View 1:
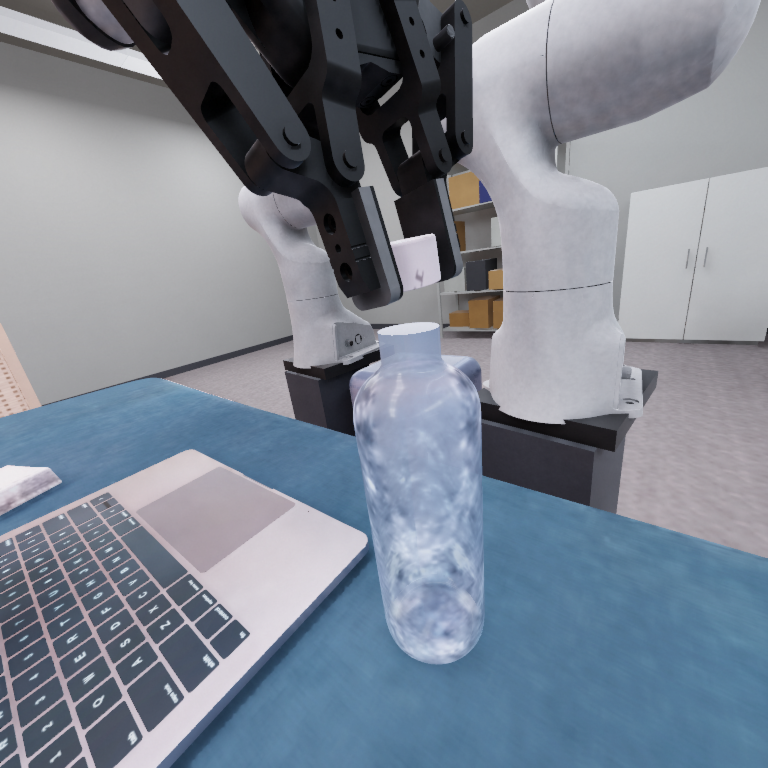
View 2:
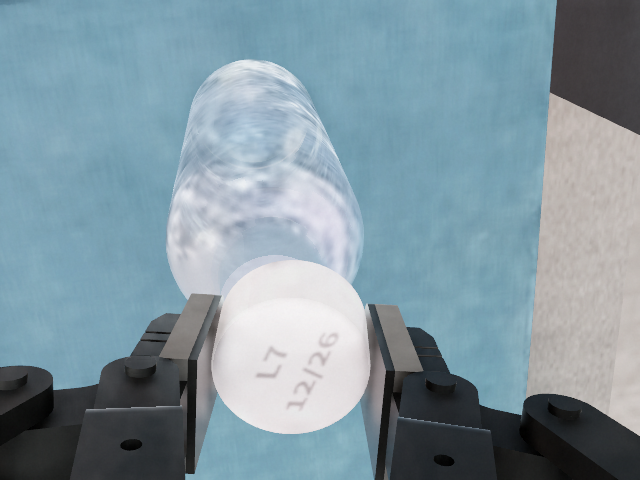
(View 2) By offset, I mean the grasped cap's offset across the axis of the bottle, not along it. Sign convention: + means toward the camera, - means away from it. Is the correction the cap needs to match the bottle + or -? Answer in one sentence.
The correction is -.

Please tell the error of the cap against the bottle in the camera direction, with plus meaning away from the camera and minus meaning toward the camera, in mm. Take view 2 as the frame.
-3 mm

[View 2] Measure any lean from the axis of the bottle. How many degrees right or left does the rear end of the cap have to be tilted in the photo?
6° right.

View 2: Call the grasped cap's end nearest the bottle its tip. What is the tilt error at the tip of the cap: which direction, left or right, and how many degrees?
Right, 6°

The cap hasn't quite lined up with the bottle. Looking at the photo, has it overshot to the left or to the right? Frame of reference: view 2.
It has overshot to the right.

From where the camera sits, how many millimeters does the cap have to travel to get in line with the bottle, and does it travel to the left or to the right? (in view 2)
4 mm, to the left

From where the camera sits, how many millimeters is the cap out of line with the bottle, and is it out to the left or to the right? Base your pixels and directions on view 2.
4 mm, to the right
